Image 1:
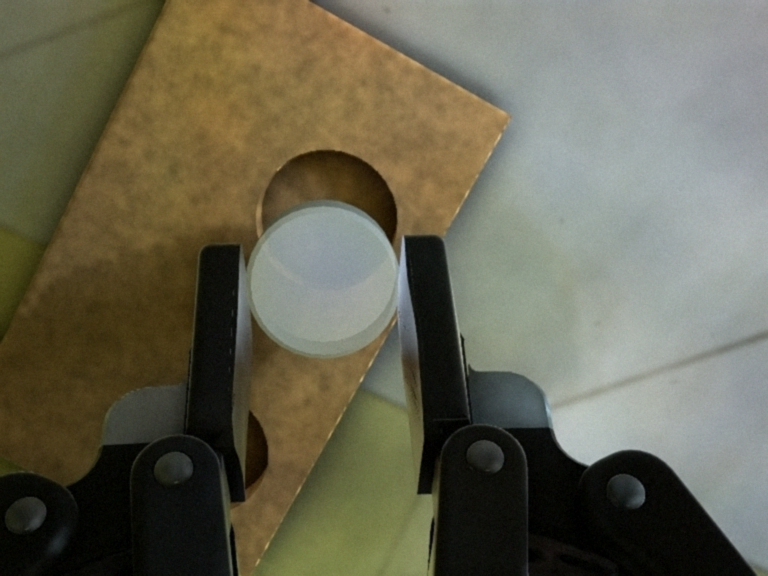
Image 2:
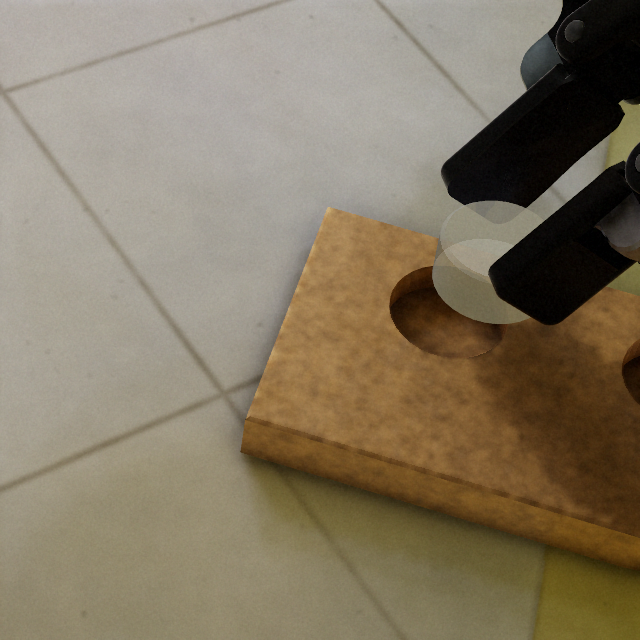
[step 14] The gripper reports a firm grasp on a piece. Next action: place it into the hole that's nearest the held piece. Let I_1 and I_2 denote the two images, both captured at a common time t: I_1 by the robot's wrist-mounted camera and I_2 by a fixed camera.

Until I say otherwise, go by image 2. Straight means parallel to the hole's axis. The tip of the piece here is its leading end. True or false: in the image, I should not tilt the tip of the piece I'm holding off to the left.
False
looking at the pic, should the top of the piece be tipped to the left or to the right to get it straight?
right
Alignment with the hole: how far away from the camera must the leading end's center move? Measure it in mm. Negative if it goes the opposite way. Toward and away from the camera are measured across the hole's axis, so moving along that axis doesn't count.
-4
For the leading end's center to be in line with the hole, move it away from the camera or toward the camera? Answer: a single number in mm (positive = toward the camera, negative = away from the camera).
4
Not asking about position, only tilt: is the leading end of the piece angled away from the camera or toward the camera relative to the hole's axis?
Toward
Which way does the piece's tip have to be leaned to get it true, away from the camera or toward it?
Away
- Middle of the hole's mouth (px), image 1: [326, 221]
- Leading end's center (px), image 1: [323, 271]
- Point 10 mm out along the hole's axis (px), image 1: [323, 228]
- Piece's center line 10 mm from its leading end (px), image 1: [323, 281]
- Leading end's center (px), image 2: [491, 280]
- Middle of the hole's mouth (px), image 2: [449, 311]
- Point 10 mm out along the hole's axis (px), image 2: [456, 282]
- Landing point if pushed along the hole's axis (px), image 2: [483, 307]
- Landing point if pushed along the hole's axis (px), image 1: [327, 263]
